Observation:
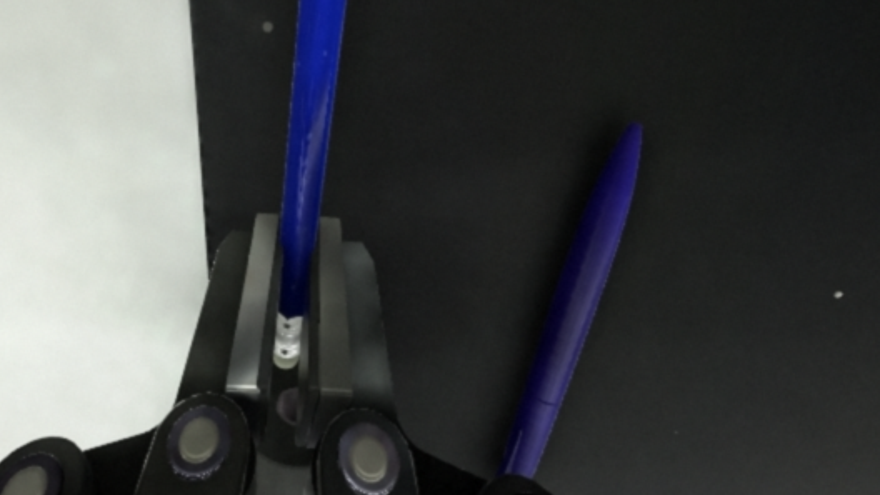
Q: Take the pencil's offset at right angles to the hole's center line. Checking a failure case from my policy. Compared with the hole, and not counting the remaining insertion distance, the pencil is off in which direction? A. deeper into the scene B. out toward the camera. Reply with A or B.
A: A
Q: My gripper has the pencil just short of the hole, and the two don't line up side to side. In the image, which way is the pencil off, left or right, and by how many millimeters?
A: Left, 3.6 mm
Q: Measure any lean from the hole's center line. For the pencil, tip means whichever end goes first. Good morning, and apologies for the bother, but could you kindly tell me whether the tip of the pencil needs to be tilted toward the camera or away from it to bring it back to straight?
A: Toward
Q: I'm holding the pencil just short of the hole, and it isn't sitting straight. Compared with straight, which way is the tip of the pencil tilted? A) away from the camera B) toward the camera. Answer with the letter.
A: A
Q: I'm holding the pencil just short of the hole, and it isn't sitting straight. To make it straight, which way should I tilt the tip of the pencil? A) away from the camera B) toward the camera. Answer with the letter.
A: B
